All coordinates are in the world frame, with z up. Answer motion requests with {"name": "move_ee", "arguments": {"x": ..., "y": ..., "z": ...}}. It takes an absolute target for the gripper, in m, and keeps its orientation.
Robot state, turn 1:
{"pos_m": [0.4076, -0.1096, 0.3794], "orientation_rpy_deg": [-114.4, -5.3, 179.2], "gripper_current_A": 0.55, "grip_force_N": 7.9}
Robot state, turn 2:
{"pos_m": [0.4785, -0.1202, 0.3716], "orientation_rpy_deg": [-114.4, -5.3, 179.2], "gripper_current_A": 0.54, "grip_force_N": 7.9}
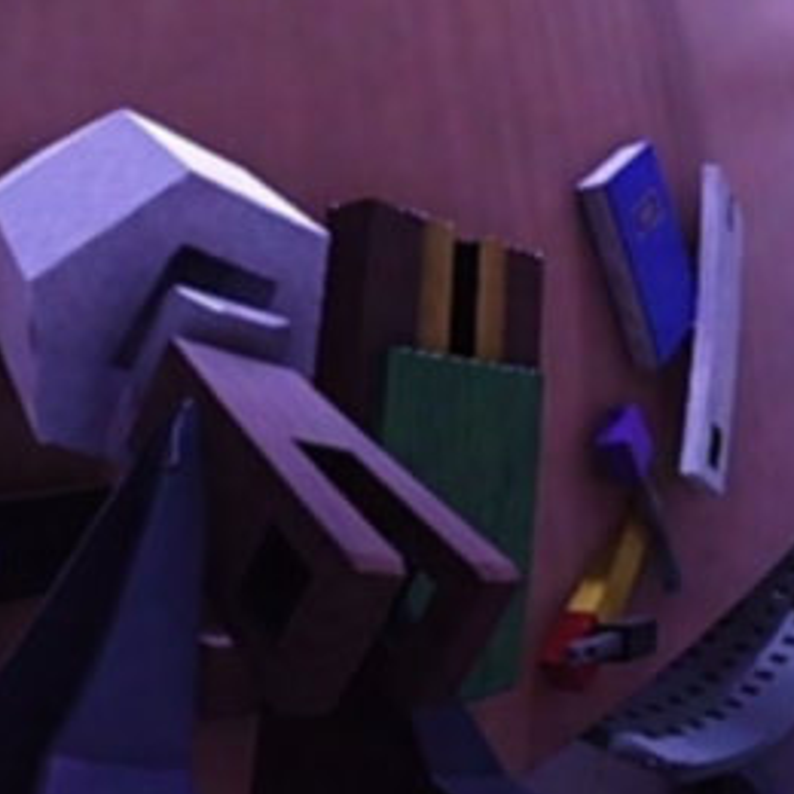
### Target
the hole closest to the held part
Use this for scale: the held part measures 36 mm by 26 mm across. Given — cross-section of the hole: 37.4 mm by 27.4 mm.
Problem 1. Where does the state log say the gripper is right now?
[0.4785, -0.1202, 0.3716]
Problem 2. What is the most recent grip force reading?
7.9 N
